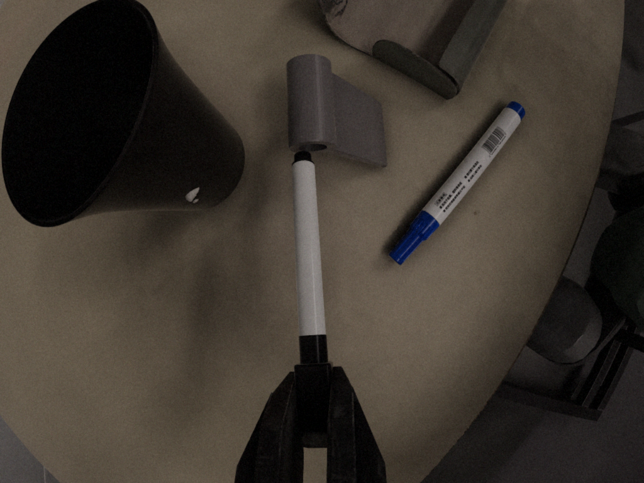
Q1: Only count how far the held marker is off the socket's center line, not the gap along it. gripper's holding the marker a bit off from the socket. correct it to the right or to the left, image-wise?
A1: to the right

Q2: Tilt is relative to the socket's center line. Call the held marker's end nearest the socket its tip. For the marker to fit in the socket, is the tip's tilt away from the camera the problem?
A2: Yes

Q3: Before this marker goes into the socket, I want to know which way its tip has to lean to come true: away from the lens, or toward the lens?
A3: Toward the lens

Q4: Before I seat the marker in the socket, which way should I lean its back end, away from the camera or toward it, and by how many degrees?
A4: Away from the camera, by 19.6 degrees.
